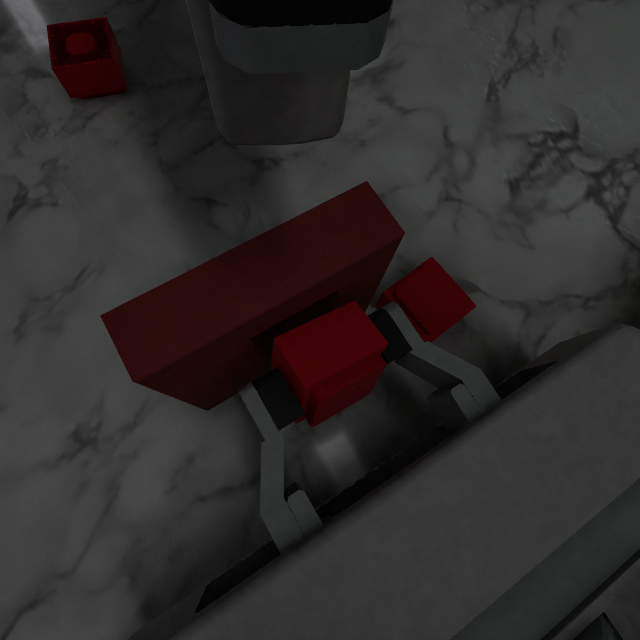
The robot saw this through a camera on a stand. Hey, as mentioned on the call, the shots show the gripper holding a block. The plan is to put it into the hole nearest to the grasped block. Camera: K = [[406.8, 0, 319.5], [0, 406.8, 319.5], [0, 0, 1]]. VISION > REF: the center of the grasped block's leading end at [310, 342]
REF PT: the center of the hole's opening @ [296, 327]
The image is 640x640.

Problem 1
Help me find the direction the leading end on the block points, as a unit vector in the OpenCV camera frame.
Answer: [-0.54, -0.74, 0.40]
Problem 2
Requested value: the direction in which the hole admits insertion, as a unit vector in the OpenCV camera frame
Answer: [-0.52, -0.82, 0.23]
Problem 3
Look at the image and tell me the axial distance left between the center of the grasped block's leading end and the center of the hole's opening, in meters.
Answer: 0.0070
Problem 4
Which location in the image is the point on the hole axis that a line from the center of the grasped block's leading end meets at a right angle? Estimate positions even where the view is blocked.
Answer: [306, 343]
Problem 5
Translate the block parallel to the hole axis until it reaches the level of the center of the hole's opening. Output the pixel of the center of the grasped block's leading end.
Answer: [300, 325]
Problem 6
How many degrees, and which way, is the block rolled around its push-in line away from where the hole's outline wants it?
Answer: 13° clockwise.
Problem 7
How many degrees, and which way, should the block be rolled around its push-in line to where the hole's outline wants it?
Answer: 13° counterclockwise.
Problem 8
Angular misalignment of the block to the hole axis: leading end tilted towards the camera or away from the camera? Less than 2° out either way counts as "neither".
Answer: away
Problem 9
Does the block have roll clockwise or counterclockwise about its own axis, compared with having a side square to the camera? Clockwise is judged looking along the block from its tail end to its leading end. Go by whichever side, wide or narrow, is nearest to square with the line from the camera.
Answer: clockwise
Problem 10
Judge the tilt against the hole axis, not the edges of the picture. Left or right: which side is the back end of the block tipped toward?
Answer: Right
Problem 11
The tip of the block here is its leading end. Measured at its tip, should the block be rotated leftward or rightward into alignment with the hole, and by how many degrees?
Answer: Rightward, 3°
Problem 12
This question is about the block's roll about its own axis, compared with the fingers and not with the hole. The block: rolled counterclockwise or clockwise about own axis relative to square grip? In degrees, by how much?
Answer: 10° clockwise
